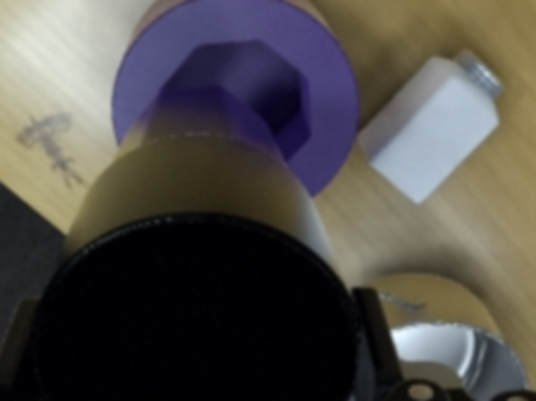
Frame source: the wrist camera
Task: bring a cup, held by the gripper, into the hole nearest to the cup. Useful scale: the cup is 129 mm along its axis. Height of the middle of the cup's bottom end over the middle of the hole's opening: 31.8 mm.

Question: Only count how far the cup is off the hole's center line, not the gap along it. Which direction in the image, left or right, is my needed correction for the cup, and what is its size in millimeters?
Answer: Right, 15 mm

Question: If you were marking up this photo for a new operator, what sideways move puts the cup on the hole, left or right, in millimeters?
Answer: Right, 15 mm

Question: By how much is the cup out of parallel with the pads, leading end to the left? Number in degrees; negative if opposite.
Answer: 1

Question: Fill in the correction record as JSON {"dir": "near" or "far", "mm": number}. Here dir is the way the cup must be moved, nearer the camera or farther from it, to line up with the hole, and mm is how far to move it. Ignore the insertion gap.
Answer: {"dir": "near", "mm": 3}
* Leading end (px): (197, 151)
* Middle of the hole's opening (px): (235, 114)
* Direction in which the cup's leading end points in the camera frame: [0.04, -0.51, 0.86]
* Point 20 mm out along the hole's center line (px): (237, 131)
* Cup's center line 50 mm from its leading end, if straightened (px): (195, 212)
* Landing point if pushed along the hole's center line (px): (198, 121)
